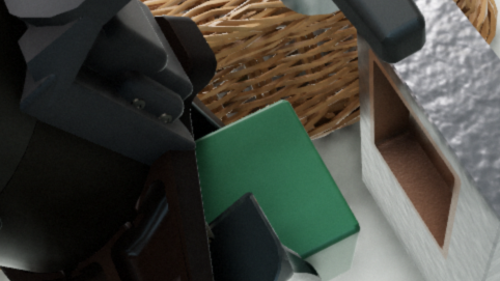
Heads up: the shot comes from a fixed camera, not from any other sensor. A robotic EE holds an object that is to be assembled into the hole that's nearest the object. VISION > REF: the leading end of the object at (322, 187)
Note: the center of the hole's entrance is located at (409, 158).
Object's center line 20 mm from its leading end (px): (268, 213)
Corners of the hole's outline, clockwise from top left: (373, 58), (455, 177), (442, 250), (374, 143)
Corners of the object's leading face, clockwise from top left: (286, 95), (362, 228), (353, 269), (289, 155)
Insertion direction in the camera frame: [0.90, -0.41, 0.12]
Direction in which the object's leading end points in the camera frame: [0.89, -0.44, 0.13]
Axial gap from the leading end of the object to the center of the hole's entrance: 32.7 mm
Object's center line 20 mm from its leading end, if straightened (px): (268, 212)
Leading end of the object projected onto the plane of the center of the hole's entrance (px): (408, 148)
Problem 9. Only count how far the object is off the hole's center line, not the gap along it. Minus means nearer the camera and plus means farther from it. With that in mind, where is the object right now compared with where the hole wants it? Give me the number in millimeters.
-3.9 mm
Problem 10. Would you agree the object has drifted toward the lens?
Yes
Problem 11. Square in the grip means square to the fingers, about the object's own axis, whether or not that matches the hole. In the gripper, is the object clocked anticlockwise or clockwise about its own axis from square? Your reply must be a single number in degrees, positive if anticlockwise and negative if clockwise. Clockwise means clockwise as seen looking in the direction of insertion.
-9
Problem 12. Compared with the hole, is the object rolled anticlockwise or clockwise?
Clockwise
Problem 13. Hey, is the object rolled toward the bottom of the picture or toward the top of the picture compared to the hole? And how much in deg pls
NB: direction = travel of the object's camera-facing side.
Down, 11°
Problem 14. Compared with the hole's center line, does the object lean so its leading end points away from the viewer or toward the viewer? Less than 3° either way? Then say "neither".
neither
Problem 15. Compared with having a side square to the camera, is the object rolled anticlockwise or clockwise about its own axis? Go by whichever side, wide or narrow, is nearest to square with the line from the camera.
Anticlockwise
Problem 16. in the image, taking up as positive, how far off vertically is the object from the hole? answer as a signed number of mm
+3.5 mm
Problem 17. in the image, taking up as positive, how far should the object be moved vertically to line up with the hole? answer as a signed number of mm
-3.5 mm
